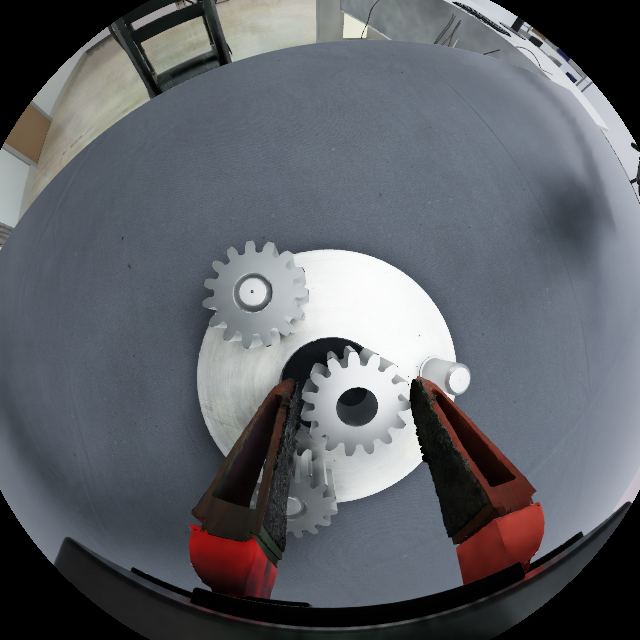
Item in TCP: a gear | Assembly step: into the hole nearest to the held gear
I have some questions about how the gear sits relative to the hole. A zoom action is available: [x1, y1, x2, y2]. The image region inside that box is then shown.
[240, 250, 490, 500]
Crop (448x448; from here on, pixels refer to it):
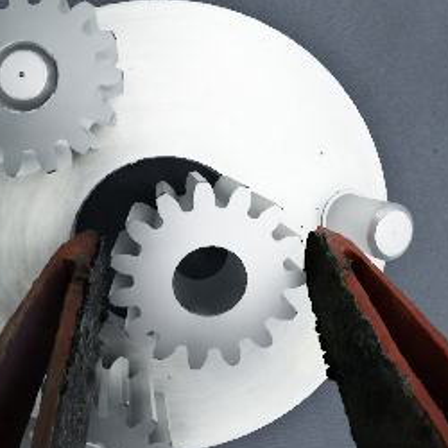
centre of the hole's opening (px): (165, 251)
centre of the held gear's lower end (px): (199, 252)
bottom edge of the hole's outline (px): (164, 337)
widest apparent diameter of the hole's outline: 186 px
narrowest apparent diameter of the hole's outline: 177 px
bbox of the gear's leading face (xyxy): [118, 171, 277, 325]
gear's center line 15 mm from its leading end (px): (205, 268)
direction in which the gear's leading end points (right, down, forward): [0.03, 0.03, 1.00]
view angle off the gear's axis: 15°
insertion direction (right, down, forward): [-0.04, 0.05, 1.00]
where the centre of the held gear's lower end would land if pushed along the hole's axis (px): (196, 248)
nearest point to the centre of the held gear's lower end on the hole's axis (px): (166, 254)
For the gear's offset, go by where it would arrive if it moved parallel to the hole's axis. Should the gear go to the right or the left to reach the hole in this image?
The left
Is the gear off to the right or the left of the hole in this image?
The right
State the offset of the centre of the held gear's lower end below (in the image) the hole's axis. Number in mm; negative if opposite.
-1
